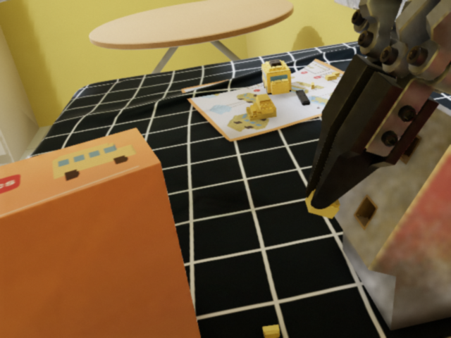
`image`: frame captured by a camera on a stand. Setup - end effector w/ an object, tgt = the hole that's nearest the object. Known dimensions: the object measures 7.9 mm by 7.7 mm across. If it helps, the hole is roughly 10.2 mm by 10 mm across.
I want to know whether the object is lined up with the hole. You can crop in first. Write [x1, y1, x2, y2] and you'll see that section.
[300, 160, 400, 260]
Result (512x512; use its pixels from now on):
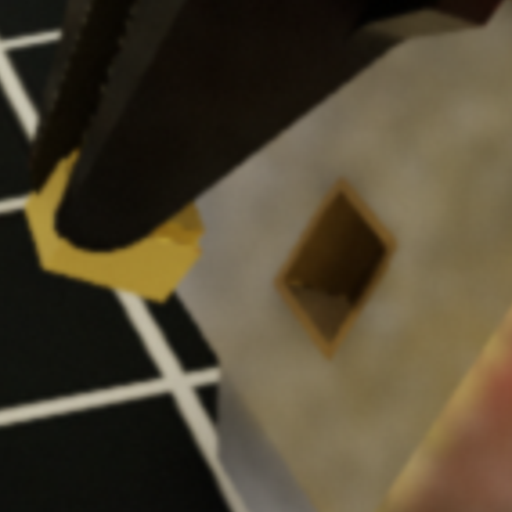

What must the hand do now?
Twist the object 11° anticlockwise, as seen from its back end. Move the object 1.5 mm toward the top of the picture and 1.0 mm away from the viewer. Then guide it straight in.
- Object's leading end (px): (175,239)
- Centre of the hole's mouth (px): (334,266)
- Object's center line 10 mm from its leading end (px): (73,209)
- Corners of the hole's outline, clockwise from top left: (338,187), (390,250), (329,346), (281,280)
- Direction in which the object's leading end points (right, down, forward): [0.92, 0.27, 0.28]
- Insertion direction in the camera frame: [0.92, 0.27, 0.28]
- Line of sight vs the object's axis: 58°
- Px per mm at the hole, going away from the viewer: 7.2
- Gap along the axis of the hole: 16.4 mm
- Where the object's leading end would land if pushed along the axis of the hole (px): (336,284)
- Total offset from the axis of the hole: 1.8 mm
